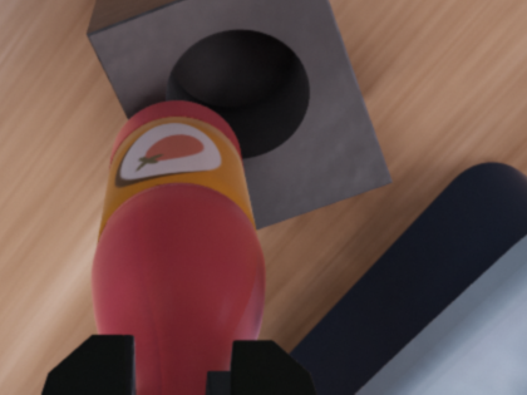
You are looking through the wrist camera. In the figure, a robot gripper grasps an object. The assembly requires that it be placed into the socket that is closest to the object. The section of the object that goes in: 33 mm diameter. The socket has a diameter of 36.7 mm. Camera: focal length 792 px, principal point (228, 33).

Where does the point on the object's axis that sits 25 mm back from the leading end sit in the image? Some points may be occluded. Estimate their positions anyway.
(177, 205)

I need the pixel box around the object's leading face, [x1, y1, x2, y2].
[112, 98, 240, 216]

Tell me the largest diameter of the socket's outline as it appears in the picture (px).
144

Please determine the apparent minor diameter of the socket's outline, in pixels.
128

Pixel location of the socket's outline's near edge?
(234, 29)

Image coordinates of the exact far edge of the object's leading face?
(181, 216)

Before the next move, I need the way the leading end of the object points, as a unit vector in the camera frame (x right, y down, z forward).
[-0.07, -0.26, 0.96]

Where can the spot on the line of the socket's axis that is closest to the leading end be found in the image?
(239, 103)

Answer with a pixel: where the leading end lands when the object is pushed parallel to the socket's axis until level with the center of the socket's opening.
(176, 150)

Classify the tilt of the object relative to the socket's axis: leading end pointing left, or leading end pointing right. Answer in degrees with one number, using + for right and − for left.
-1

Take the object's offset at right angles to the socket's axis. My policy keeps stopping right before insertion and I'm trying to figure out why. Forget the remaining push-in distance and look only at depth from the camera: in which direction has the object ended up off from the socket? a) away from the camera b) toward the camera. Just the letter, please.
a

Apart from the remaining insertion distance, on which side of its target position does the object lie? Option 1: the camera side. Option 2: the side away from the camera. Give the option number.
2

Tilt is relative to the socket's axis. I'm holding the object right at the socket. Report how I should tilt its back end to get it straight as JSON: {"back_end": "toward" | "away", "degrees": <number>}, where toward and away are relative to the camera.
{"back_end": "away", "degrees": 7}

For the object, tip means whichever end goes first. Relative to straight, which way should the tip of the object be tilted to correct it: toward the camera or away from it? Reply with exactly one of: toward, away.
toward
